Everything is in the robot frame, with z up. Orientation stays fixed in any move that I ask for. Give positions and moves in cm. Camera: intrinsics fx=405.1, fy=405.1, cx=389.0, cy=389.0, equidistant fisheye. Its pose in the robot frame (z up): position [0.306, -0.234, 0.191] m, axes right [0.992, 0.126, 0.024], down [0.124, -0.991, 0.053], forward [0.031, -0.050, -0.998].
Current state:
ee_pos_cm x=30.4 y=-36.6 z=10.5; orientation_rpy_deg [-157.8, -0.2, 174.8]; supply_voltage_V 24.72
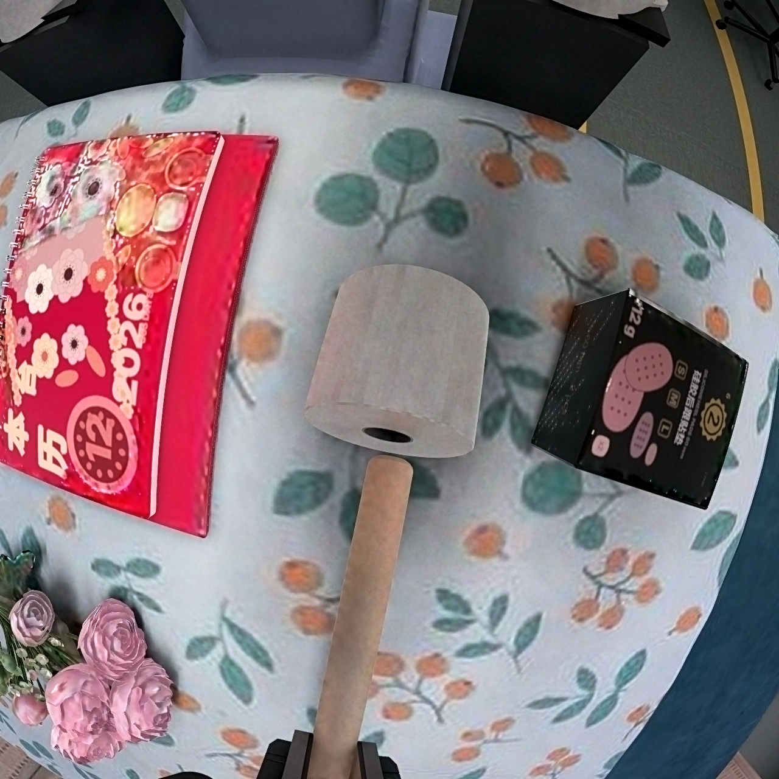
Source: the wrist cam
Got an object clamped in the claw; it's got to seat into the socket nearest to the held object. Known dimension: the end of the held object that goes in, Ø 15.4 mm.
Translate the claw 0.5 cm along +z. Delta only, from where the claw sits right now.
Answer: x=0.0 y=0.0 z=0.5
